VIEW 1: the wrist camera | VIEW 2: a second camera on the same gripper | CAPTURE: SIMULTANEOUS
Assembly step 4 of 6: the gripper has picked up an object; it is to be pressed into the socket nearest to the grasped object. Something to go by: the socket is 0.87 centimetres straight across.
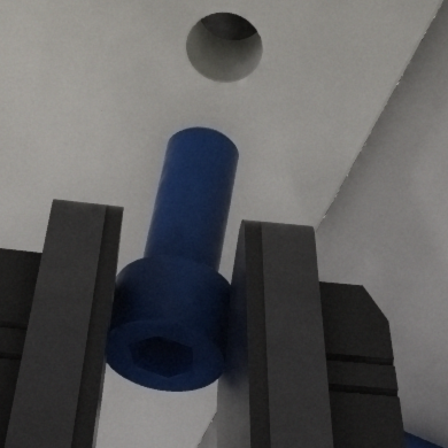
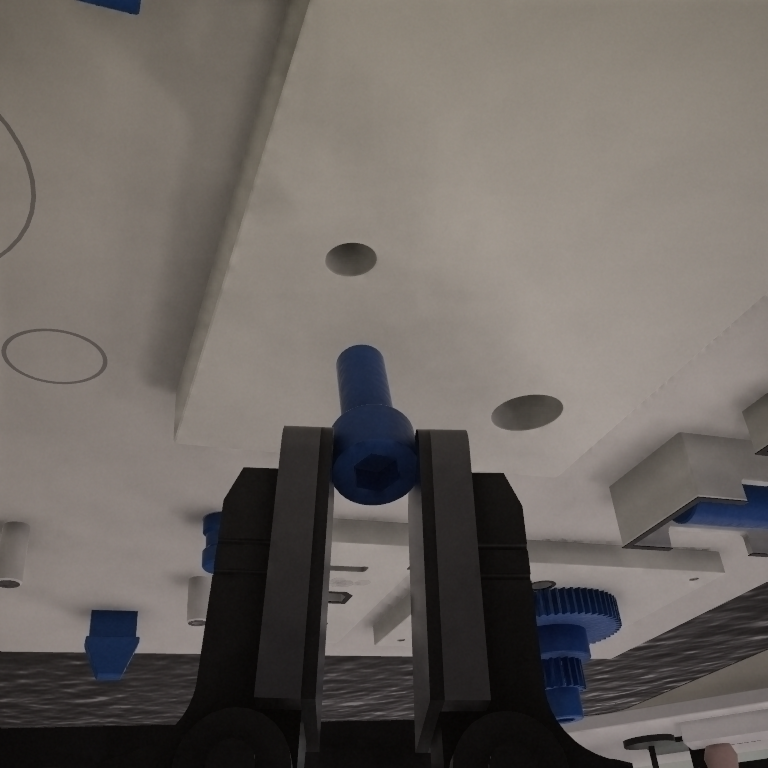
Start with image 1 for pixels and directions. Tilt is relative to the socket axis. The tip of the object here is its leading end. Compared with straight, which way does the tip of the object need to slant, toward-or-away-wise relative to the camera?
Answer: Away from the camera

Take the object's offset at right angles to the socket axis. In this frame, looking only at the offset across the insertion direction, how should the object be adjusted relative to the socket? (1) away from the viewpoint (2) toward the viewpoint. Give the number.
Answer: 2
